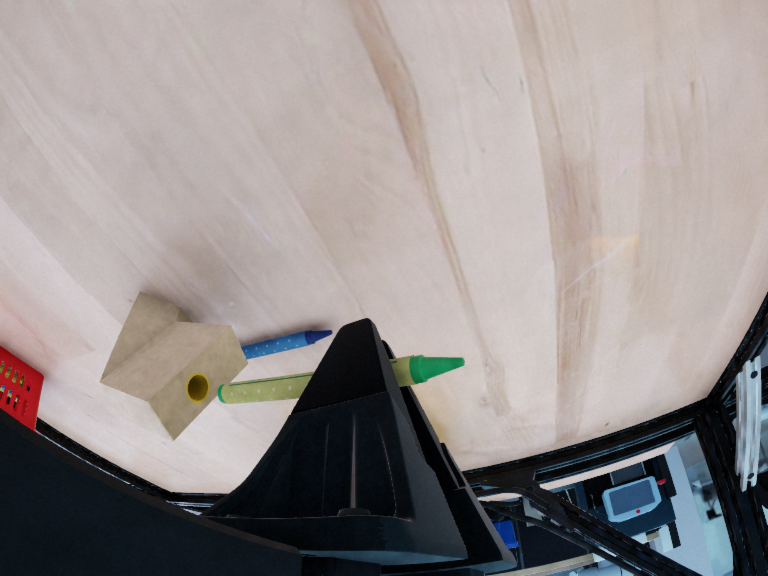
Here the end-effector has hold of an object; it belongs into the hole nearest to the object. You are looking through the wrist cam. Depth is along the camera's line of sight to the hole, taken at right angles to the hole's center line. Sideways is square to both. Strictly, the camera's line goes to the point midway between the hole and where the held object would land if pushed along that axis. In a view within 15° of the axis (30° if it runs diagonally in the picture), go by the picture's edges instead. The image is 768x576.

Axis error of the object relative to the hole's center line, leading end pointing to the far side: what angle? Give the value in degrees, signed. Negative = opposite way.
4
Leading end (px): (224, 393)
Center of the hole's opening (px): (198, 387)
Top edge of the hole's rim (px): (200, 375)
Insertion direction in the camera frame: [-0.91, 0.02, 0.42]
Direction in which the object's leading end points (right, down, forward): [-0.88, 0.23, 0.41]
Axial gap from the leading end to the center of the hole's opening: 16.5 mm
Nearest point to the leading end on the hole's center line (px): (224, 394)
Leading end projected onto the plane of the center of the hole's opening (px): (198, 387)
